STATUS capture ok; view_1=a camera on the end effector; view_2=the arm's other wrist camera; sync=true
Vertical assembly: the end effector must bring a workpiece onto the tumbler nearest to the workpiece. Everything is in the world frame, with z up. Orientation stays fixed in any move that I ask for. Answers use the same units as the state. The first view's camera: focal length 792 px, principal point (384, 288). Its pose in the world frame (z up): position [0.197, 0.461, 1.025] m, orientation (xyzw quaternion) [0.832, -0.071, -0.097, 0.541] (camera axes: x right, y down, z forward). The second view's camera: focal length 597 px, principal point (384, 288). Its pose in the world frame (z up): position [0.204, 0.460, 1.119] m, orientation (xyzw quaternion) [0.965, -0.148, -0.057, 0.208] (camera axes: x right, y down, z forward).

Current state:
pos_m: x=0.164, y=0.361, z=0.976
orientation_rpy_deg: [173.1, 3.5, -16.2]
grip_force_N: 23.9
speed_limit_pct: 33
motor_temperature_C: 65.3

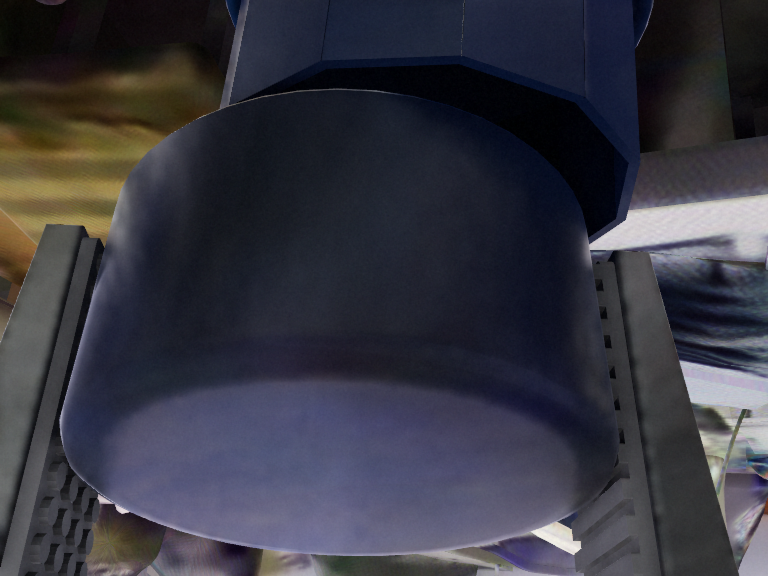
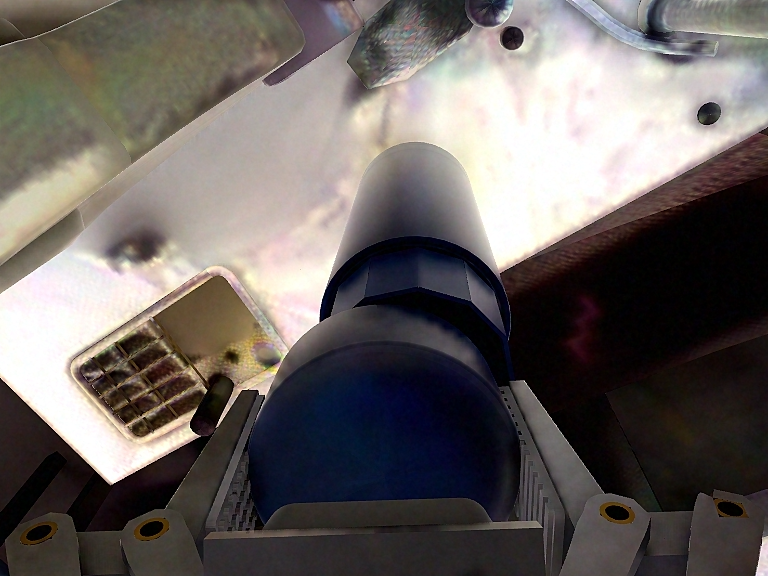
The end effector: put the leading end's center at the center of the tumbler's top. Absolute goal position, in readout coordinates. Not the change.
x=0.174, y=0.365, z=0.968
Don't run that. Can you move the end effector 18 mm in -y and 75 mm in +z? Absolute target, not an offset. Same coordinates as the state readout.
x=0.164, y=0.343, z=1.051
